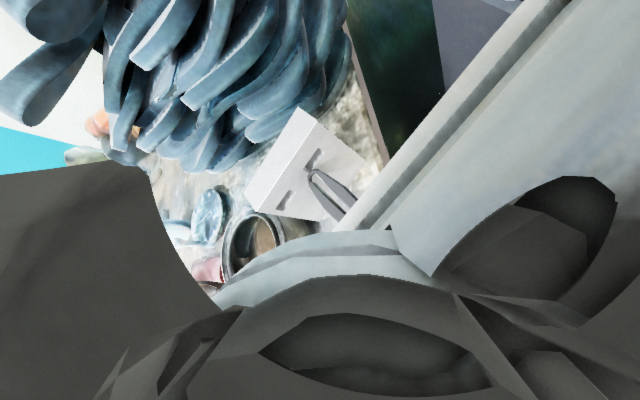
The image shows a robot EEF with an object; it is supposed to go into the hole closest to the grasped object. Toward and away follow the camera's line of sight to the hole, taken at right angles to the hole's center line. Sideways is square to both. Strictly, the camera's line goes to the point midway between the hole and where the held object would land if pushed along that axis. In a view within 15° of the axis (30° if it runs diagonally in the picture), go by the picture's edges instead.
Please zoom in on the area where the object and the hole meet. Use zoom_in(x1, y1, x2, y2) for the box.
zoom_in(280, 110, 380, 210)
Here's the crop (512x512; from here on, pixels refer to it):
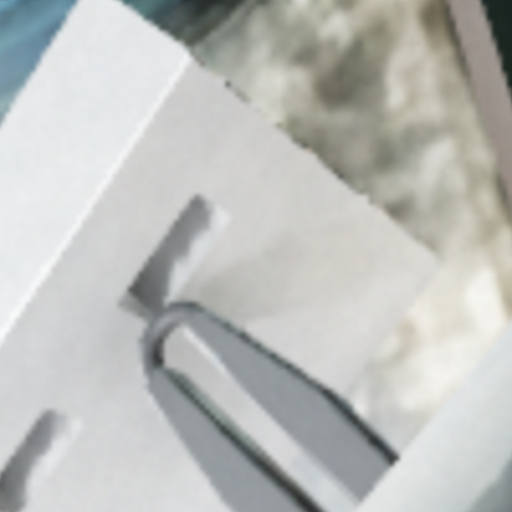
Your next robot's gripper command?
Move the object 0.0092 m up in the image and 0.0044 m towards the camera. Then push it straight in.
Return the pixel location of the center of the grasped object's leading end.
(151, 320)
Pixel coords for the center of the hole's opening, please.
(174, 261)
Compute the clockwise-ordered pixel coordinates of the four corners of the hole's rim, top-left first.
(194, 191), (232, 216), (155, 325), (114, 306)
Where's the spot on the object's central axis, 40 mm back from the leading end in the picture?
(307, 474)
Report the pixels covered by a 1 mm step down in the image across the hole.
6.5
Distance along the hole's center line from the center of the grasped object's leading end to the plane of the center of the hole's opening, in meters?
0.0011 m
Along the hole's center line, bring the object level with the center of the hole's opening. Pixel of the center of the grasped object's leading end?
(147, 316)
